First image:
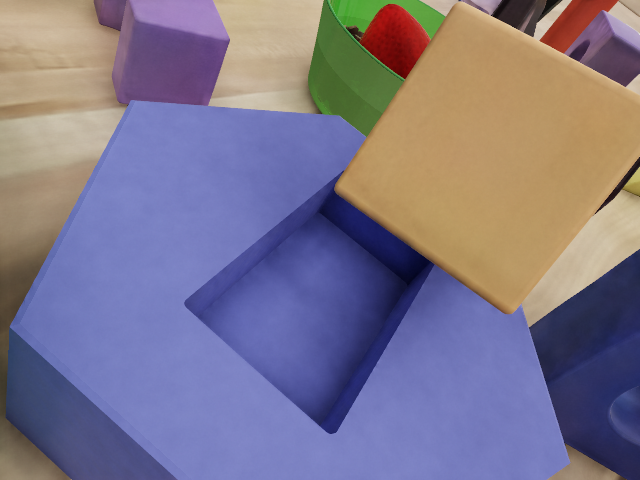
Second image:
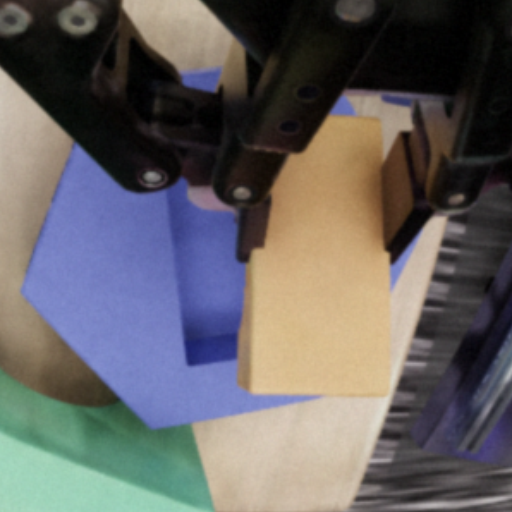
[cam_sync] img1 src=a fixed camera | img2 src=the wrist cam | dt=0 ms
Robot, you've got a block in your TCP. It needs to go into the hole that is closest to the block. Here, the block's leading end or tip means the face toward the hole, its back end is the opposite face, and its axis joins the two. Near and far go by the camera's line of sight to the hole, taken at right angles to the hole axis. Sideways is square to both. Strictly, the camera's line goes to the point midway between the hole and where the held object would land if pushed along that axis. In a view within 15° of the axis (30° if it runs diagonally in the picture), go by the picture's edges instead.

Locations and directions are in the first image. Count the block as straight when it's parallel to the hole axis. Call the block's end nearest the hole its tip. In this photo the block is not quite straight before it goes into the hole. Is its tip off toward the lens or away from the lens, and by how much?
Toward the lens, 28°
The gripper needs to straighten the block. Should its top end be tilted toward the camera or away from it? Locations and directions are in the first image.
toward
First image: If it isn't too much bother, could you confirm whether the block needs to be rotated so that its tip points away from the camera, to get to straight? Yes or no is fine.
Yes
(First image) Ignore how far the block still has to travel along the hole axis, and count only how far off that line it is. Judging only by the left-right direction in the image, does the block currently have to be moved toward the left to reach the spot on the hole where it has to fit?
Yes
